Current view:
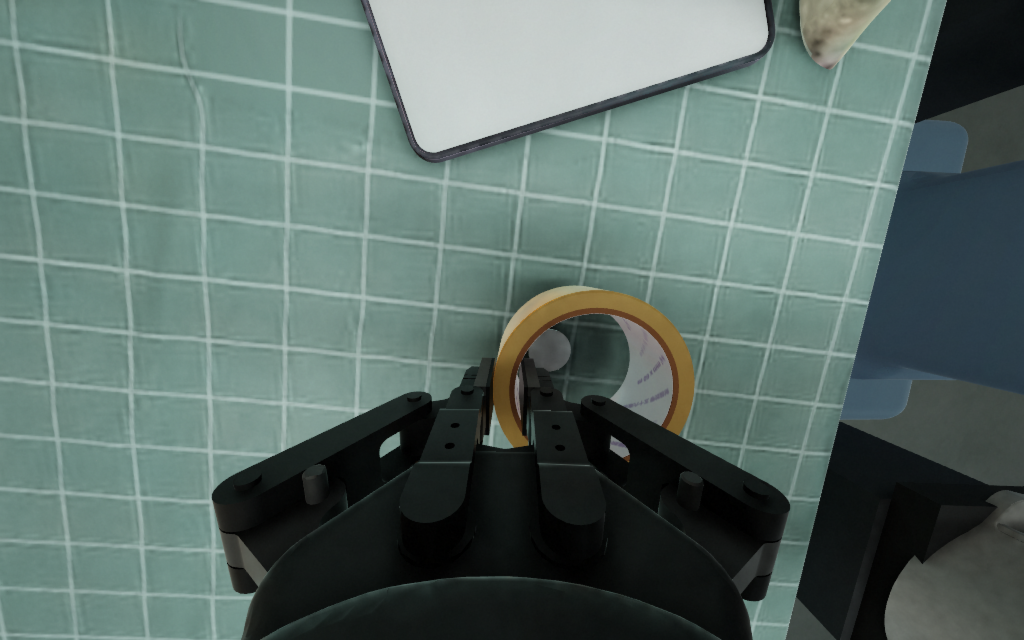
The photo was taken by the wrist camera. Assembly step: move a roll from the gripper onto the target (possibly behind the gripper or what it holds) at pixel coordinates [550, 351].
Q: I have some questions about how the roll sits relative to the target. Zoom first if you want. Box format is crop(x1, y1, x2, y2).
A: crop(450, 260, 680, 490)
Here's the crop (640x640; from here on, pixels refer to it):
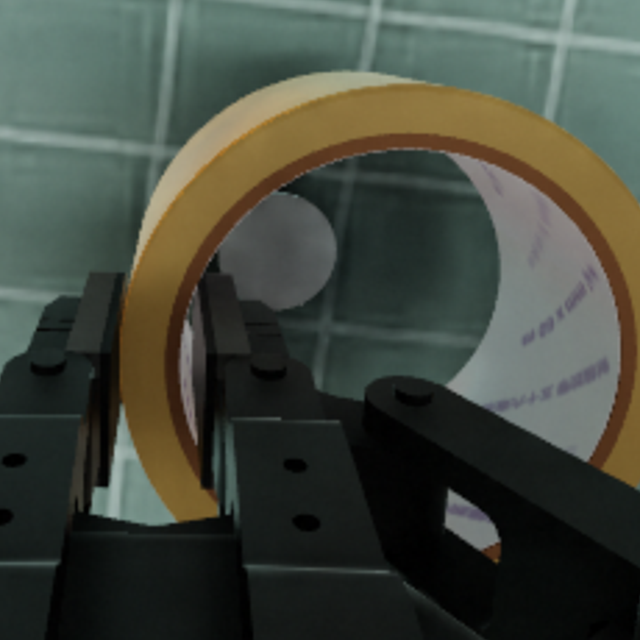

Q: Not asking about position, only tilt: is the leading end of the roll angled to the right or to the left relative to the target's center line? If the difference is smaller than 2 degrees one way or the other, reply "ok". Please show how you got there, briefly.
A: Leading end at (339, 276)
50 mm back along its center line: (393, 357)
If it were straight, that would be at (413, 357)
The difference has a component of 20.3 px to the left
At about 5.68 px/mm, that's 20.3 / 5.68 = 3.6 mm
Its tail end leans asin(3.6 / 50) = 4° that way, so its leading end points to the right
Answer: right

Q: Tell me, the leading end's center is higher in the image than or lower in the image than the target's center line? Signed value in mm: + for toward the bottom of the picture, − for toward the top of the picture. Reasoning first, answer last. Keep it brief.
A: Leading end at (339, 276), target at (279, 254)
Gap along the axis ≈ 6.8 mm
Pushed straight on, it lands at (332, 268)
Its miss has a component of 14.8 px toward the bottom of the picture
Scale that way ≈ 4.08 px/mm
Offset = 14.8 / 4.08 = 3.6 mm
Answer: 3.6

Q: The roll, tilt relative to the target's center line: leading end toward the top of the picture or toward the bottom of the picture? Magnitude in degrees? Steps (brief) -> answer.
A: Leading end at (339, 276)
50 mm back along its center line: (393, 357)
If it were straight, that would be at (413, 357)
The difference has a component of 0.1 px toward the top of the picture
At about 5.53 px/mm, that's 0.1 / 5.53 = 0.0 mm
Its tail end leans asin(0.0 / 50) = 0° that way
Answer: 0 degrees
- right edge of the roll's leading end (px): (545, 277)
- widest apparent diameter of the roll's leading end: 412 px
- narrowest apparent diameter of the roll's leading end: 392 px
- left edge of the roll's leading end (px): (135, 275)
